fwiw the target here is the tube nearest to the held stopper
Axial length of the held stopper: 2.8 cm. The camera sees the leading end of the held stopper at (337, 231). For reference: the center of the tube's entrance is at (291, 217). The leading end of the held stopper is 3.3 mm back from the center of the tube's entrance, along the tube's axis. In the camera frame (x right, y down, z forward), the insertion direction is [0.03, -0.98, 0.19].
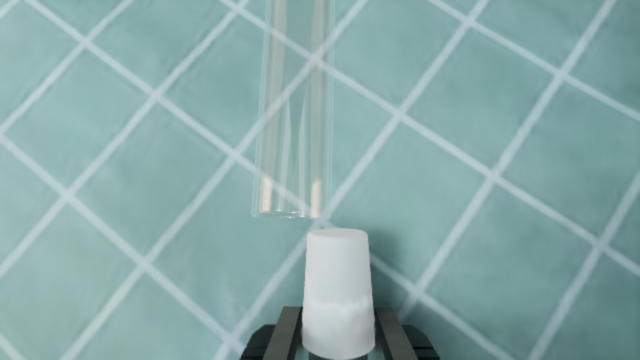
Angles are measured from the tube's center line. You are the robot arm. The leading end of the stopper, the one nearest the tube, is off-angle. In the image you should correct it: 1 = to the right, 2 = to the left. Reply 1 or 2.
1
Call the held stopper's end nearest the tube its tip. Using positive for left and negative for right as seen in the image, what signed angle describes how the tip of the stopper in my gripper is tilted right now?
2°
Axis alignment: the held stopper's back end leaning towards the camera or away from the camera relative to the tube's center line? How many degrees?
10 deg away
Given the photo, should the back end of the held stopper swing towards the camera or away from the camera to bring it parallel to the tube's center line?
towards
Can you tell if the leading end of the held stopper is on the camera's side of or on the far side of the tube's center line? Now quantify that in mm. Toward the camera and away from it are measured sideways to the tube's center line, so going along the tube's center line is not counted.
Can't tell exactly from this view: probably between 2.0 mm to the camera's side and 8.0 mm to the far side. A closer look or another angle would help.
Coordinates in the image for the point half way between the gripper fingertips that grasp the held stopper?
(338, 352)
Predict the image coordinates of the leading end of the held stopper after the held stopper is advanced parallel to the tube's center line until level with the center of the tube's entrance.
(337, 219)
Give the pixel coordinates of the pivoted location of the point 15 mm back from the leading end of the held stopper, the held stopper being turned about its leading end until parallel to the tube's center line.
(336, 291)
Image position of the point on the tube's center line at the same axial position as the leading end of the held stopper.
(290, 230)
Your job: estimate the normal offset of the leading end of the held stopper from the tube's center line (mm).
12.8
